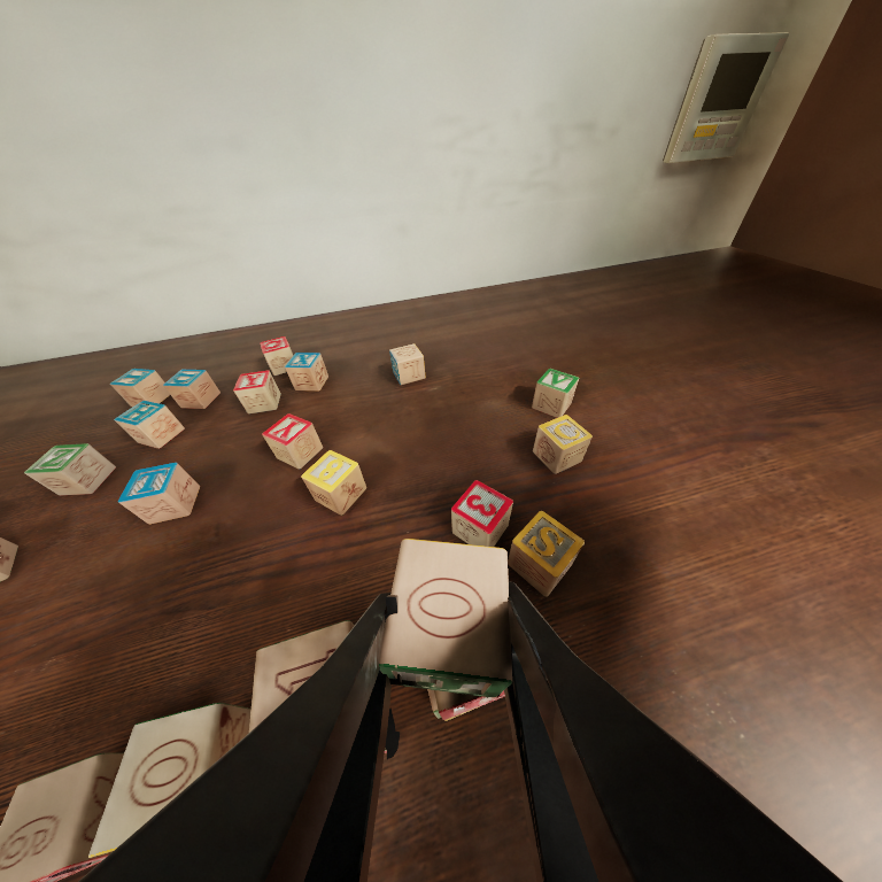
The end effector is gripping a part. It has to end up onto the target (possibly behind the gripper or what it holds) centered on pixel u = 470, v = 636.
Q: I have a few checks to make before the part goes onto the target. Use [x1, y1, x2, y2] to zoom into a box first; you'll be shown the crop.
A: [300, 520, 540, 760]
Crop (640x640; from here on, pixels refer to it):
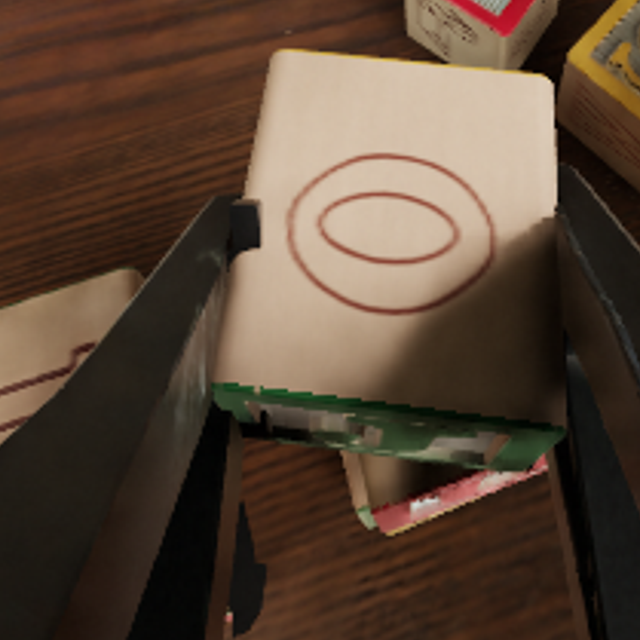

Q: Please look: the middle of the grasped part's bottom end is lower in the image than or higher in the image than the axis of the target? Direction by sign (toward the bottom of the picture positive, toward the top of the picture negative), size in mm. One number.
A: -1.0

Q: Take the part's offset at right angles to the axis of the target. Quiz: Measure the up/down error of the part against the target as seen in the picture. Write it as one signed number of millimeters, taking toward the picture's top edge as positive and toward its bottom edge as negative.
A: +1.0 mm

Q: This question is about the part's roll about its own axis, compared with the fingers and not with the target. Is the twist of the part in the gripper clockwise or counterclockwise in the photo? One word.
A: clockwise

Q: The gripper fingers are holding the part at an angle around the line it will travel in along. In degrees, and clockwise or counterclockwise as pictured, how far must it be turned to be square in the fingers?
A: 7.8 degrees, counterclockwise

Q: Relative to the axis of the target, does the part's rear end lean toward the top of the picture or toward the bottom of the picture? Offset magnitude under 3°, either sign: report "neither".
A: neither

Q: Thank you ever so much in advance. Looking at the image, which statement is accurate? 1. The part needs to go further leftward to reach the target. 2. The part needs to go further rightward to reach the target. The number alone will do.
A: 2

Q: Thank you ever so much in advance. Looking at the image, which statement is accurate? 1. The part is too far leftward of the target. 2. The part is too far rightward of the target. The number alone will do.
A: 1

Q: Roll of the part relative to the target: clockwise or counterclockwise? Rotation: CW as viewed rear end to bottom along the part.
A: Clockwise

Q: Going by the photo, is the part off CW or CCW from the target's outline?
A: It's off 22.2° CW.

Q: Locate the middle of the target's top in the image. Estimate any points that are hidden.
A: (455, 311)

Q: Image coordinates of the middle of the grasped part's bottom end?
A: (392, 295)

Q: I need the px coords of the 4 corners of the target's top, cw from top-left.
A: (307, 220), (519, 151), (628, 417), (372, 516)

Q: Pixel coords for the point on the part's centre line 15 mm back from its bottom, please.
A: (395, 257)

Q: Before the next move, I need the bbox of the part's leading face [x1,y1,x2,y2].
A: [241, 152, 521, 475]

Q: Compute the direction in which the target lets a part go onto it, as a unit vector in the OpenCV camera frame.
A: [0.05, 0.70, 0.71]

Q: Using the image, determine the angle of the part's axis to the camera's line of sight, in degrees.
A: 13.1

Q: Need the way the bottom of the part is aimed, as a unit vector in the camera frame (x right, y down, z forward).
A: [-0.01, 0.69, 0.72]

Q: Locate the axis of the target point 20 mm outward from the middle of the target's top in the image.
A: (459, 260)

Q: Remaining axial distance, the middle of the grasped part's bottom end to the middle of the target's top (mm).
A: Hard to tell when looking along the axis: roughly 0 to 13 mm. A look from the side would help.

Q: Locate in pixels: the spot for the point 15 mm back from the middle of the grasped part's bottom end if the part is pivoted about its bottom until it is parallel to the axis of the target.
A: (388, 256)

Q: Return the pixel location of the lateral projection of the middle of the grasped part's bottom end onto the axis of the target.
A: (455, 304)

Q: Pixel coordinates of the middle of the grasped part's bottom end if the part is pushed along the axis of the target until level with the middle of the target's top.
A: (393, 302)
